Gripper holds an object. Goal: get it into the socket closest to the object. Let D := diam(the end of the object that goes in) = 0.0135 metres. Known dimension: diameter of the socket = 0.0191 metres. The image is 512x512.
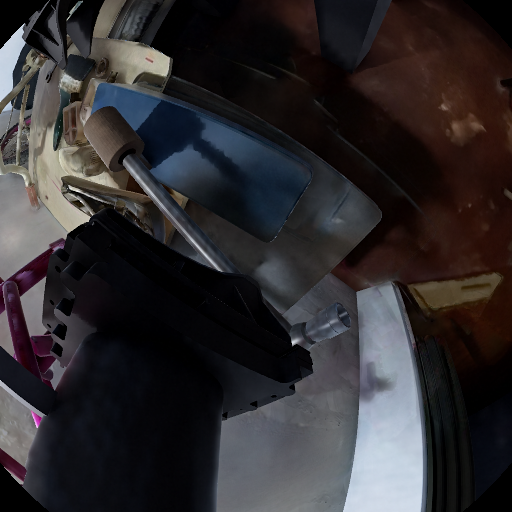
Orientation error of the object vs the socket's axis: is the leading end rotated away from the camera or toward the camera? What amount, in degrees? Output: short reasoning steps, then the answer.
If it were straight, the object would be seen about 62° from end-on
It's seen about 53° from end-on
Its back end leans 62 - 53 = 9° toward the camera, so its leading end points away from the camera
Final answer: Away, 9°
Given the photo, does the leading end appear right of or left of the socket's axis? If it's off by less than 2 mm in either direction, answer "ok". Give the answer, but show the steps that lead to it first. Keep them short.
Leading end at (128, 159), socket at (127, 156)
Gap along the axis ≈ 4.7 mm
Pushed straight in, it lands at (126, 155)
Its miss has a component of 0.1 px left
Scale that way ≈ 1.16 px/mm
Offset = 0.1 / 1.16 = 0.1 mm
Final answer: ok
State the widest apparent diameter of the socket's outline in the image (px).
22 px
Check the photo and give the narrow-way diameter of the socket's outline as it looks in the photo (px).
10 px
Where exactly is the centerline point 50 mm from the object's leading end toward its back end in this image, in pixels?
(161, 197)
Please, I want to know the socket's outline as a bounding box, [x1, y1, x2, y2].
[118, 148, 135, 164]
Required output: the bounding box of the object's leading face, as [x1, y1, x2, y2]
[122, 152, 135, 165]
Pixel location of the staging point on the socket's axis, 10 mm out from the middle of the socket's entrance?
(132, 164)
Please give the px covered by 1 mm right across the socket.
1.2
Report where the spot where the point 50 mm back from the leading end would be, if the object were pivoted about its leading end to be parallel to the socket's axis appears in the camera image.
(162, 200)
